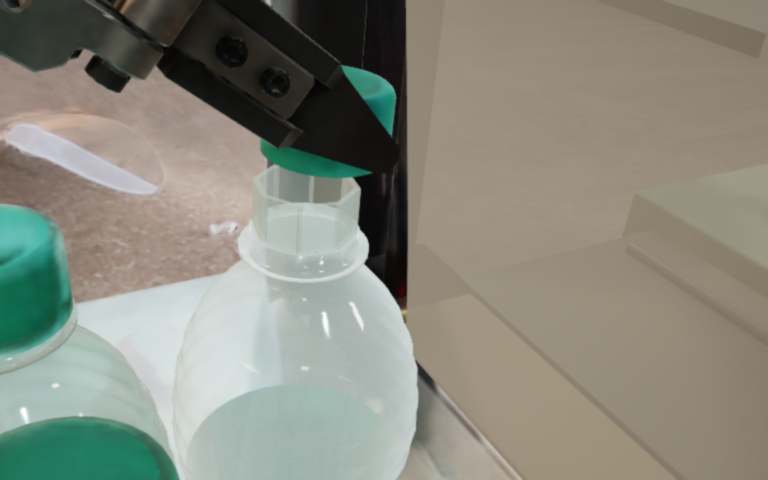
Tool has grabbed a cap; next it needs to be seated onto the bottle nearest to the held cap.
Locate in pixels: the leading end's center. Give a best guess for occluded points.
(324, 152)
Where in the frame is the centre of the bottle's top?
(306, 183)
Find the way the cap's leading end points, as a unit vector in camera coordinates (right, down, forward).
[-0.12, 0.87, 0.48]
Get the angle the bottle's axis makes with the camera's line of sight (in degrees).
64
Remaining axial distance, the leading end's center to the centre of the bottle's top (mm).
5.5 mm
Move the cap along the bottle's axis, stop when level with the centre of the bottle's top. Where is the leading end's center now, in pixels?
(323, 172)
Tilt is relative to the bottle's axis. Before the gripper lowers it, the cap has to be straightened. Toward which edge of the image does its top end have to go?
Left
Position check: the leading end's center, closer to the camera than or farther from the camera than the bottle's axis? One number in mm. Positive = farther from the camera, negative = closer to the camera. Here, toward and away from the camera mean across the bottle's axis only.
6.3
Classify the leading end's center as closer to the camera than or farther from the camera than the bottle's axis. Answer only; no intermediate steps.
Farther
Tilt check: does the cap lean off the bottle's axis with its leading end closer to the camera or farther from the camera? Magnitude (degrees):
1° closer
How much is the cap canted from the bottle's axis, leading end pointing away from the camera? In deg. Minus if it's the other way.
-1
